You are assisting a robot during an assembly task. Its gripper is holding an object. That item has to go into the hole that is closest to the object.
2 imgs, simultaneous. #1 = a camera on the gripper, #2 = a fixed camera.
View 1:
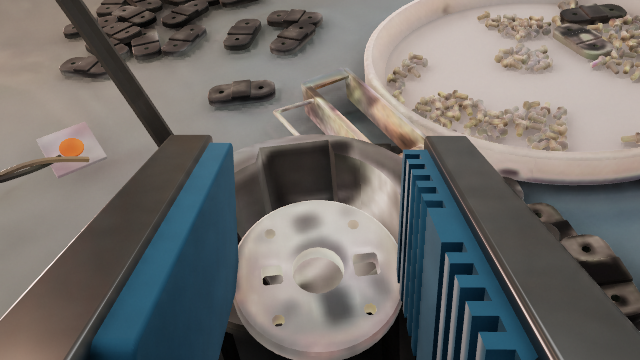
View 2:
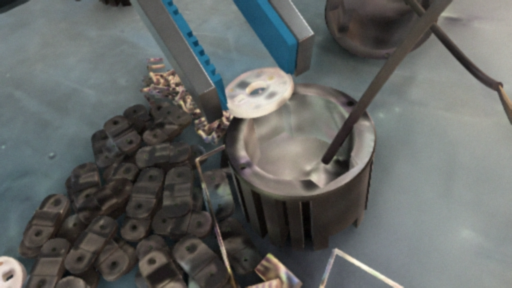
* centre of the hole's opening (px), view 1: [298, 215]
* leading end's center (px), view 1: [317, 279]
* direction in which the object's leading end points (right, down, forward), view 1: [0.00, 0.62, 0.79]
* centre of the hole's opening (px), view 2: [298, 133]
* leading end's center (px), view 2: [258, 94]
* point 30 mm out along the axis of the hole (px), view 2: [293, 65]
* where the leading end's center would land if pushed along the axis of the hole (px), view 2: [260, 104]
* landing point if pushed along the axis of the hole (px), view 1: [321, 301]

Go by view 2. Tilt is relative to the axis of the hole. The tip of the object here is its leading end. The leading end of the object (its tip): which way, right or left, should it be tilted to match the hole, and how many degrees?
Left, 10°

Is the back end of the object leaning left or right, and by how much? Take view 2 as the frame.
Left, 10°

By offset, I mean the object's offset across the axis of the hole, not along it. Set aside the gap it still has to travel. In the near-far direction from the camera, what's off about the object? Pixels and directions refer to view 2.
It's too far from the camera.

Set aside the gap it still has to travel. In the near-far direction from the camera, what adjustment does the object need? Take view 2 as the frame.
Move it nearer the camera.

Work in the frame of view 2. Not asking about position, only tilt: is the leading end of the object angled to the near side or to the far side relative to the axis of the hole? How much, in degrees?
near side, 9 deg

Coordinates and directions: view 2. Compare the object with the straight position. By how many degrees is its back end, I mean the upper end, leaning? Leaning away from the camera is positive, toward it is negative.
+9°
